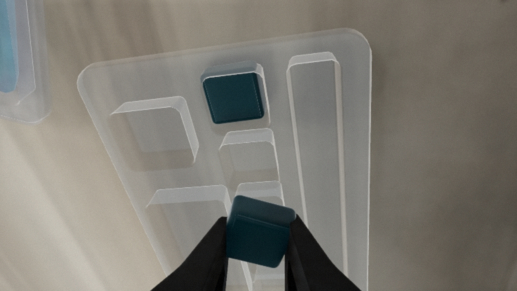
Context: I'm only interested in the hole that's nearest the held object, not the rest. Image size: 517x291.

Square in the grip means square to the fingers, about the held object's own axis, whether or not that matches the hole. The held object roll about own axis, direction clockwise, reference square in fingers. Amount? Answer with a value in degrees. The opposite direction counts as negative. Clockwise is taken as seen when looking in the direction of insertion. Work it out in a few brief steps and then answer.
Across its leading end, its midline runs from [228, 213] to [287, 228]
Square in the fingers, that would run from [227, 218] to [288, 223]
So it's rolled about 14° clockwise
Final answer: +14
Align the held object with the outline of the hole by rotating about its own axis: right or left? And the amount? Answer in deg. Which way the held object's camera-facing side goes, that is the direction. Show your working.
Across its leading end, its midline runs from [228, 213] to [287, 228]
Matched to the hole, that would run from [228, 222] to [288, 218]
So it's rolled about 25° right
Final answer: 25 degrees left
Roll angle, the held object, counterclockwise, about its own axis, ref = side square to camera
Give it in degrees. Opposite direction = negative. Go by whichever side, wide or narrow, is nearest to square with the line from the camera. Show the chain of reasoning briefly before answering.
Across its leading end, its midline runs from [228, 213] to [287, 228]
Square to the camera, that would run from [227, 218] to [288, 223]
So it's rolled about 12° clockwise
Final answer: -12
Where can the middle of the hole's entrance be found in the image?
[249, 167]
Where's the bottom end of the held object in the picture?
[258, 220]
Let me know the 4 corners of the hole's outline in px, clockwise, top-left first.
[216, 145], [273, 140], [280, 188], [228, 191]
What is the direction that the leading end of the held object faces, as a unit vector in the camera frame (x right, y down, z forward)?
[0.06, -0.54, 0.84]
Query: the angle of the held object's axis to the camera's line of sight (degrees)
45
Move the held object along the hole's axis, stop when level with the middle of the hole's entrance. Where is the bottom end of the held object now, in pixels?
[263, 168]
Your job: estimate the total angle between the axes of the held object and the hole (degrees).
1
